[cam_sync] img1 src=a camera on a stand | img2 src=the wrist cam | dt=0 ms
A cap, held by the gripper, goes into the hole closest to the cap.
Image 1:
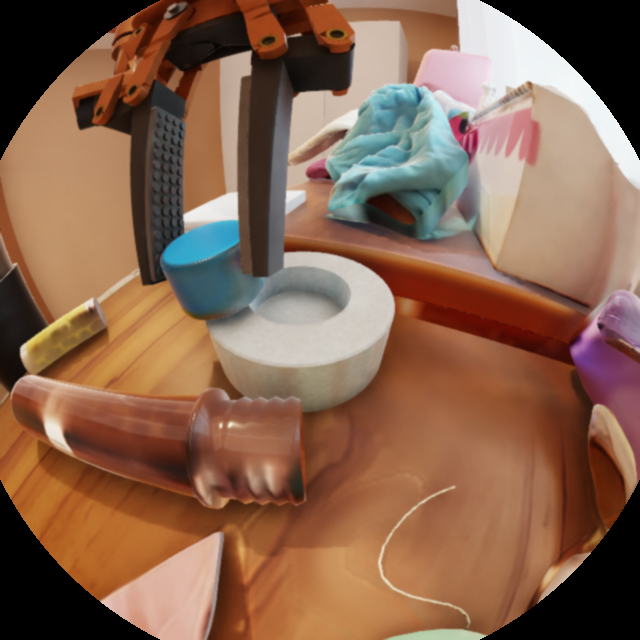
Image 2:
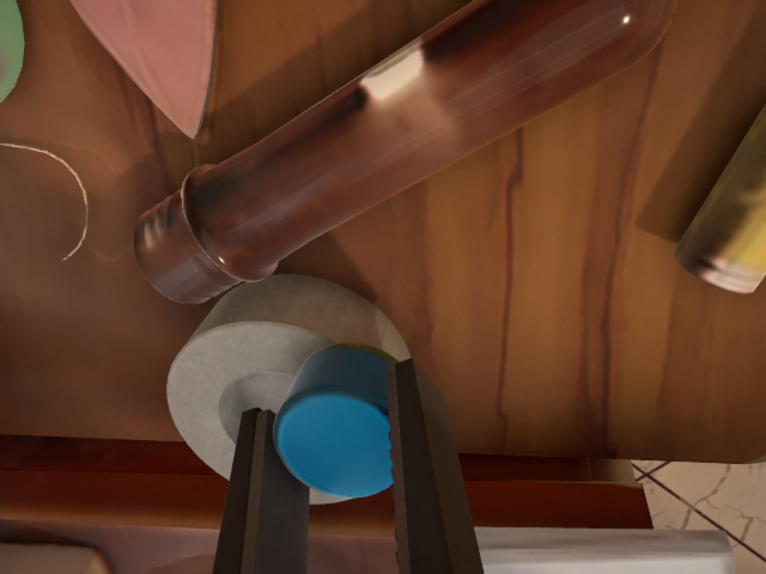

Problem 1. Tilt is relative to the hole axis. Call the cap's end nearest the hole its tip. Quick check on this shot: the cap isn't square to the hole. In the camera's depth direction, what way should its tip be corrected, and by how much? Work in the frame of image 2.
Toward the camera, 6.3°

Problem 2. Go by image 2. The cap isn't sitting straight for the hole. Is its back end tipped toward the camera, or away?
Toward

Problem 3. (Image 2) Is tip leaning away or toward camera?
away

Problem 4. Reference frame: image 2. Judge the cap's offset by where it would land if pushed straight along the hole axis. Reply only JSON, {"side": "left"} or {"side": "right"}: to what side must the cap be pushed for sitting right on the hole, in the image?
{"side": "left"}

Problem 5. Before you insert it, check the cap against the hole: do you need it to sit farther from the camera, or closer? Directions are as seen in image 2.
Farther
